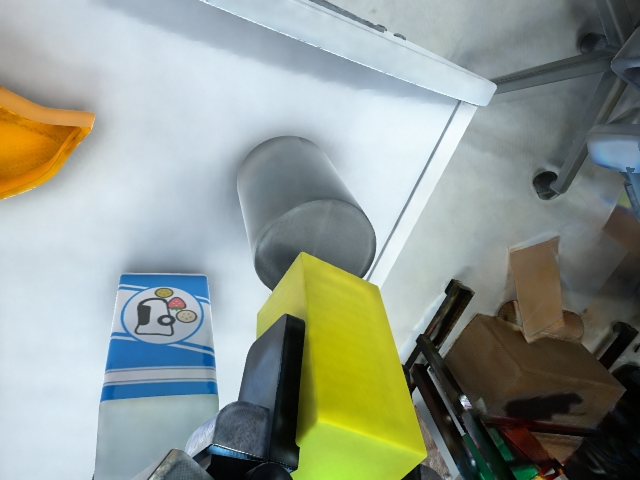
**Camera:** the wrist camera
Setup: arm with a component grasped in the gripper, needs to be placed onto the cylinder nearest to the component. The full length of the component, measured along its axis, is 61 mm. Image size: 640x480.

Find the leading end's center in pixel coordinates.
(317, 299)
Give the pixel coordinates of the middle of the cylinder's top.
(316, 254)
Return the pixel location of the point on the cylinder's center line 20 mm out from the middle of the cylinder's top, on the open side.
(331, 289)
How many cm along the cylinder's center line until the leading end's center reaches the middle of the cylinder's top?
1.64 cm
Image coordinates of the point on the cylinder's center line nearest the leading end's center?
(328, 282)
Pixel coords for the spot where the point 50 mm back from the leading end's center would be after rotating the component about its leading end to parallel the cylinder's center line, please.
(364, 425)
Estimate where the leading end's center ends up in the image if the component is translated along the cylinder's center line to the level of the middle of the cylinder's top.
(306, 271)
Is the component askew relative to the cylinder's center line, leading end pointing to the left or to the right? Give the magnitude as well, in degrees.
right, 9°
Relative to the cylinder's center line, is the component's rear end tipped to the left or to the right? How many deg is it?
left, 9°
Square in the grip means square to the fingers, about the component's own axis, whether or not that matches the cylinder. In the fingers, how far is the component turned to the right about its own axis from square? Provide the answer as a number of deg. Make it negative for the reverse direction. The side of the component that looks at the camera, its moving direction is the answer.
-2
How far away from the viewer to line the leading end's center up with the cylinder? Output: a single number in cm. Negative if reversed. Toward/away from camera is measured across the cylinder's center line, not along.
-0.49
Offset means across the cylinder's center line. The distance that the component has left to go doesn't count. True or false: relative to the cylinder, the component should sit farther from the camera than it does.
False
